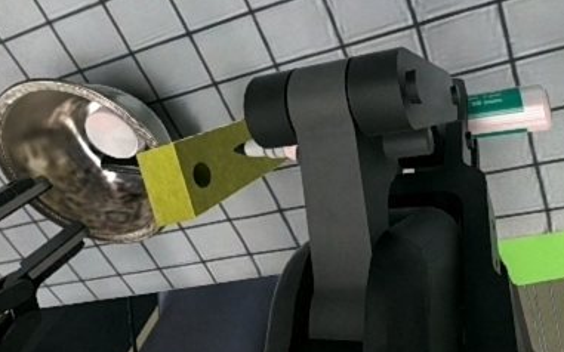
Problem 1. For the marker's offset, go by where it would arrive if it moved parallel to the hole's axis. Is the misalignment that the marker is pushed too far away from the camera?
No
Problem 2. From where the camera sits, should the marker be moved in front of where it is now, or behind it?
behind
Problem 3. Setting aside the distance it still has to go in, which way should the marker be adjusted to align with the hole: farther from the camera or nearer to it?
Farther
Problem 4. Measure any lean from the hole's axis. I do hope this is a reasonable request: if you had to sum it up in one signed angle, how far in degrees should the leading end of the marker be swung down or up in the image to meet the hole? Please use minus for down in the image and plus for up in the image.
-7°
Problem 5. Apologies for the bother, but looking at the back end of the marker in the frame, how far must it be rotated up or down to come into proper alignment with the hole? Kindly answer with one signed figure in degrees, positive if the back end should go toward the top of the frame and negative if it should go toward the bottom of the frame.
+7°
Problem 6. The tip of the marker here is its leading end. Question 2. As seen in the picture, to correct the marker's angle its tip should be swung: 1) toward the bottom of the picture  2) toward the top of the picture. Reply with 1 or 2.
1
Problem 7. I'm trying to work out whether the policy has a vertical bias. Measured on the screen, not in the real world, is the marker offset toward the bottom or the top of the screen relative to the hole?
Top
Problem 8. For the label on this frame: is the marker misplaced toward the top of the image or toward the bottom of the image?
Top
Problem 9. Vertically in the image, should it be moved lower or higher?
Lower
